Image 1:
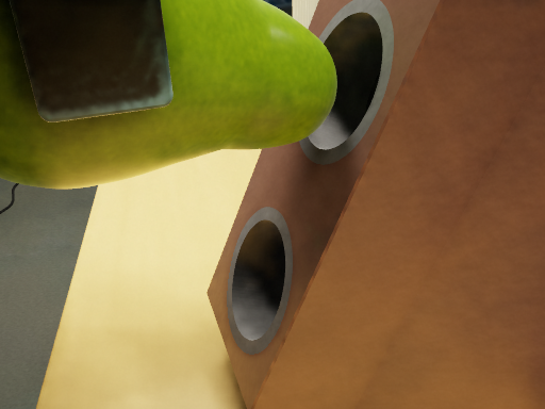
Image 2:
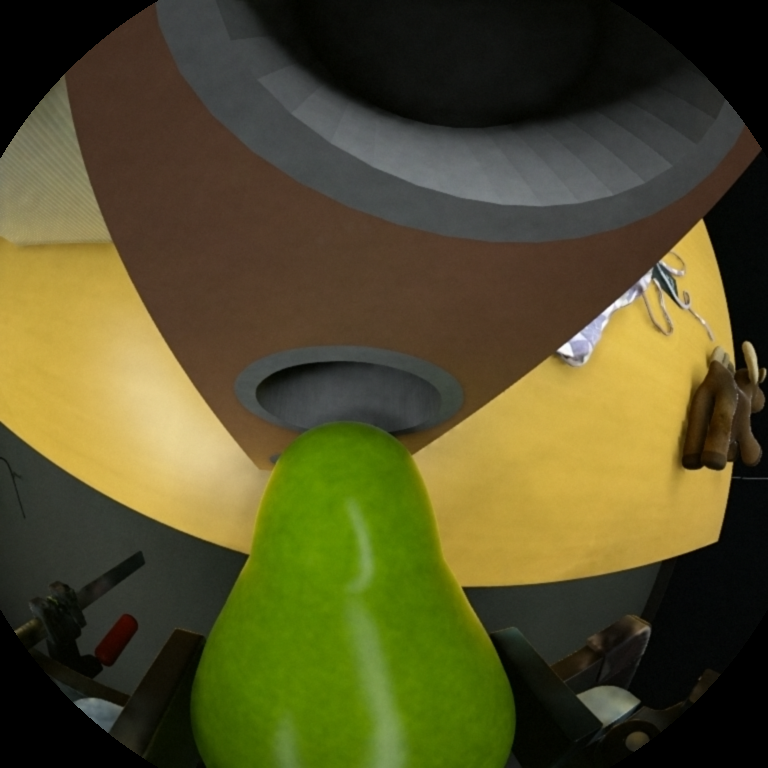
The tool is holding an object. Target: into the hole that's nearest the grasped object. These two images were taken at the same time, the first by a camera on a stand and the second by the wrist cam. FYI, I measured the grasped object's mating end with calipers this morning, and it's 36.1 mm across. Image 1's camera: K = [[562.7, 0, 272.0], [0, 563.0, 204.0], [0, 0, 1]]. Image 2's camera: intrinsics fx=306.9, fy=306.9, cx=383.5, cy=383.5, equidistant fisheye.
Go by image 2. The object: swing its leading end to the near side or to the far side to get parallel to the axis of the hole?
Far side
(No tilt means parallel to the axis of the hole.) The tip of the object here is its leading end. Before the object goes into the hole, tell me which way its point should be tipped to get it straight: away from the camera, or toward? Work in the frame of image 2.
Away
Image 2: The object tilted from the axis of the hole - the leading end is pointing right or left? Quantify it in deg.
1° left
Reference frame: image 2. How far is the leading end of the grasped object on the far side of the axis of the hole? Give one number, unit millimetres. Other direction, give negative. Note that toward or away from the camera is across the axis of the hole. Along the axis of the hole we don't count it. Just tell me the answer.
4.7
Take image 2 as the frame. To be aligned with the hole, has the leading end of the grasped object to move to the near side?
Yes
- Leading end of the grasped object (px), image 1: (325, 96)
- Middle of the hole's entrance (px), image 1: (339, 81)
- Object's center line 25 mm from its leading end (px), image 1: (240, 75)
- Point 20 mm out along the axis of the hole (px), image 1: (273, 60)
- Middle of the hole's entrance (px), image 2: (348, 407)
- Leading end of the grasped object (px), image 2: (348, 426)
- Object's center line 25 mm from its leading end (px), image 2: (347, 547)
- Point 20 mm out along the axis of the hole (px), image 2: (345, 510)
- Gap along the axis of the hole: 2.3 mm
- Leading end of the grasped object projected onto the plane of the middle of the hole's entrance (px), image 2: (348, 415)
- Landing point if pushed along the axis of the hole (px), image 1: (333, 98)
